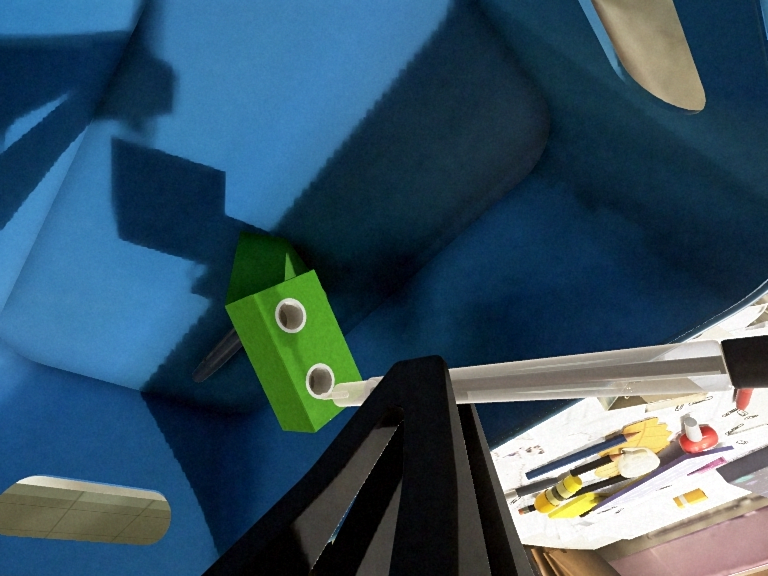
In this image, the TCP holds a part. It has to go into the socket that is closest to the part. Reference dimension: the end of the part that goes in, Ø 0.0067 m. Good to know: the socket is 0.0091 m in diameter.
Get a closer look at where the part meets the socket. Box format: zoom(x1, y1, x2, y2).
zoom(280, 350, 380, 450)
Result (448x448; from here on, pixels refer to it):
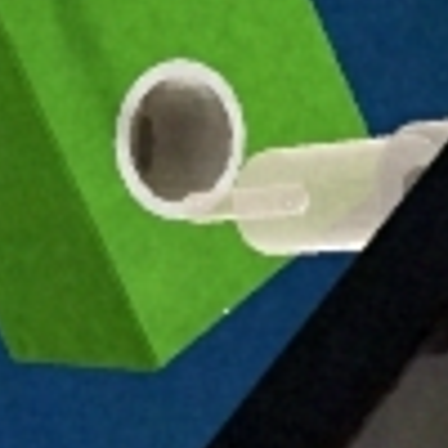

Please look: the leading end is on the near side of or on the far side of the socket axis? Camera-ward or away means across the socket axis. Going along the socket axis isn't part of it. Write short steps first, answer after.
Leading end at [186, 208], socket at [182, 138]
Gap along the axis ≈ 2.9 mm
Pushed straight in, it lands at [162, 208]
Its miss has a component of 20.2 px to the near side
Scale that way ≈ 11.49 px/mm
Offset = 20.2 / 11.49 = 1.8 mm
Answer: near side

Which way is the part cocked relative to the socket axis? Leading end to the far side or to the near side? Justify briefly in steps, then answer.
If it were straight, the part would be seen about 35° from end-on
It's seen about 40° from end-on
Its back end leans 40 - 35 = 5° to the far side, so its leading end points to the near side
Answer: near side
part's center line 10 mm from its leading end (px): [283, 200]
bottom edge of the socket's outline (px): [182, 203]
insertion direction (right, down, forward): [-0.70, 0.21, 0.68]
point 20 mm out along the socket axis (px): [361, 124]
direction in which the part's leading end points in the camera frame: [-0.75, 0.23, 0.62]
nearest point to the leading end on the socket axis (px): [205, 136]
